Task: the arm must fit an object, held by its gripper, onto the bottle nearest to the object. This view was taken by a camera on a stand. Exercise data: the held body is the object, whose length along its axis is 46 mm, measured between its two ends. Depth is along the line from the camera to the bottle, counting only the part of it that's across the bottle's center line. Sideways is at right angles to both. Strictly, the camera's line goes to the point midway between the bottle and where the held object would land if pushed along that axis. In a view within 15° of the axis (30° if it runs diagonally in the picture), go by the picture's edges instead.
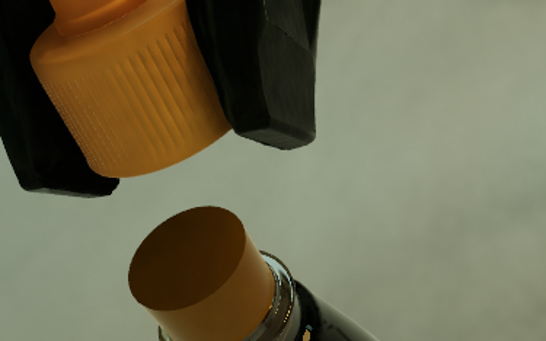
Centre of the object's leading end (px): x=174, y=118
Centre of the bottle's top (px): x=185, y=256
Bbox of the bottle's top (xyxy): [128, 206, 245, 311]
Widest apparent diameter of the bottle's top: 131 px
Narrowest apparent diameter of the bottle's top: 86 px
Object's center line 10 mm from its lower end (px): x=145, y=64
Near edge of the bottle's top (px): x=210, y=296
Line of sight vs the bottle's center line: 48.6 degrees
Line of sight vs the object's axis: 67.1 degrees
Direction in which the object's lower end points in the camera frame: [0.40, 0.69, 0.60]
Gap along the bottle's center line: 29 mm
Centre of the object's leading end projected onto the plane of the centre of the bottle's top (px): x=243, y=228
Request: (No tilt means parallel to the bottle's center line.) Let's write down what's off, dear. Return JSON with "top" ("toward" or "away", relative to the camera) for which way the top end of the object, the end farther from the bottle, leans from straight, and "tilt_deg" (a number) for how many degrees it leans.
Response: {"top": "away", "tilt_deg": 9.2}
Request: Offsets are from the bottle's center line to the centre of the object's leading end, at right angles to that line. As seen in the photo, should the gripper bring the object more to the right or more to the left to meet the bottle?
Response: It should bring it more to the left.
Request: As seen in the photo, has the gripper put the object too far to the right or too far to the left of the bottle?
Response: It has put it too far to the right.
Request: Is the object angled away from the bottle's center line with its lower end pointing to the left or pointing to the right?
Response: Left
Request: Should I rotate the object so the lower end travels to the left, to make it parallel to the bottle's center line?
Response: No
